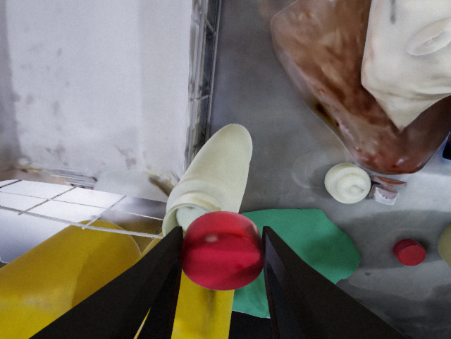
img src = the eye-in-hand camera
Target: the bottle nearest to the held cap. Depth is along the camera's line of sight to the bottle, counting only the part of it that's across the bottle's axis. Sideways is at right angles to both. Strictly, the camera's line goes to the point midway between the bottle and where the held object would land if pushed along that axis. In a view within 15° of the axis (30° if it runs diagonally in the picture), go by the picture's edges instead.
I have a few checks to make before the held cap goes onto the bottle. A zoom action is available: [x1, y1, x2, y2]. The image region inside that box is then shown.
[140, 139, 340, 339]
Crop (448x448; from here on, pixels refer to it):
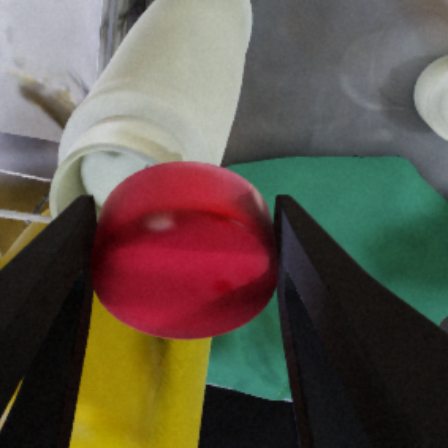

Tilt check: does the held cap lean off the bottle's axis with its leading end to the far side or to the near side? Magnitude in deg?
9° to the near side

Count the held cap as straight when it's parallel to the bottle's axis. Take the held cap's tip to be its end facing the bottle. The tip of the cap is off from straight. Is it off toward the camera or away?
toward

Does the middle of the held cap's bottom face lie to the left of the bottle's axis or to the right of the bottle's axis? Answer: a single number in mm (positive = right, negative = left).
17.2

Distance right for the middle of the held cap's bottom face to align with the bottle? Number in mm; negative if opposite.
-17.2

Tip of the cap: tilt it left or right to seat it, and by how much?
Right by 11°

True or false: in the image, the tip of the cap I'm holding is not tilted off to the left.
False
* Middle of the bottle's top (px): (113, 206)
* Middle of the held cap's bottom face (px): (185, 230)
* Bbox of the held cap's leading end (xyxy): [98, 160, 271, 290]
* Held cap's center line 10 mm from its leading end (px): (184, 266)
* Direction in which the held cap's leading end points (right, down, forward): [0.00, -0.45, 0.89]
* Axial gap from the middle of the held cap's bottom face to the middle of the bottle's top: 7.0 mm
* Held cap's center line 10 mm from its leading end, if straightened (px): (178, 258)
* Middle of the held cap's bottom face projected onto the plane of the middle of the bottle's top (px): (189, 213)
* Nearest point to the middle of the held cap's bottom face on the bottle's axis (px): (105, 223)
